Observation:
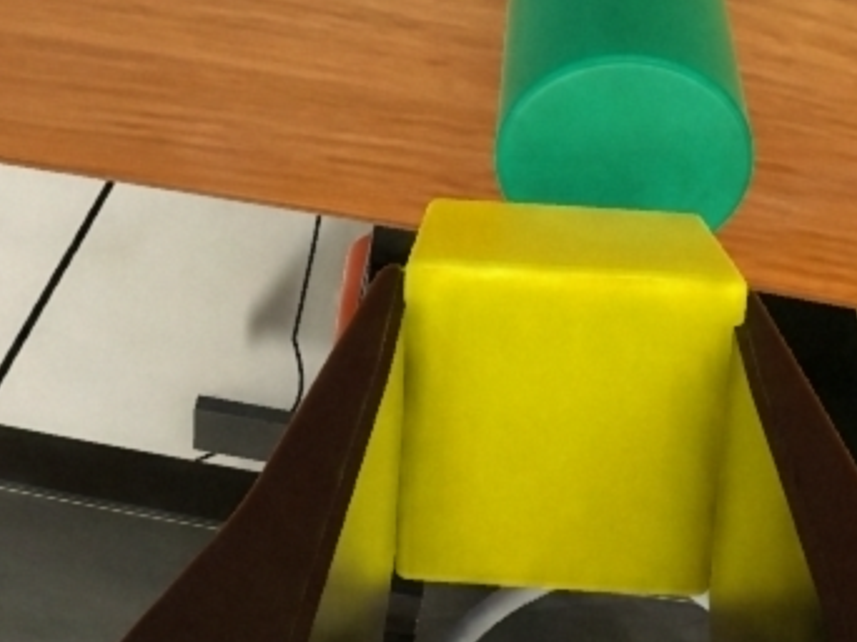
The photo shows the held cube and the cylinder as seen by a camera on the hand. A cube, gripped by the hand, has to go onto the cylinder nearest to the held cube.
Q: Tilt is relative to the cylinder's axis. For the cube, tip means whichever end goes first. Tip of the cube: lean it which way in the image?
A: Right
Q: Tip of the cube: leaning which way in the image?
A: Left
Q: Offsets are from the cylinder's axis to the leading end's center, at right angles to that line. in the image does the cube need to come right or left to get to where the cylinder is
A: right
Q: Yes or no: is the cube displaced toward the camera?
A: No
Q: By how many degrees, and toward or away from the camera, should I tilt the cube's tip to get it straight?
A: 27 degrees, toward the camera.
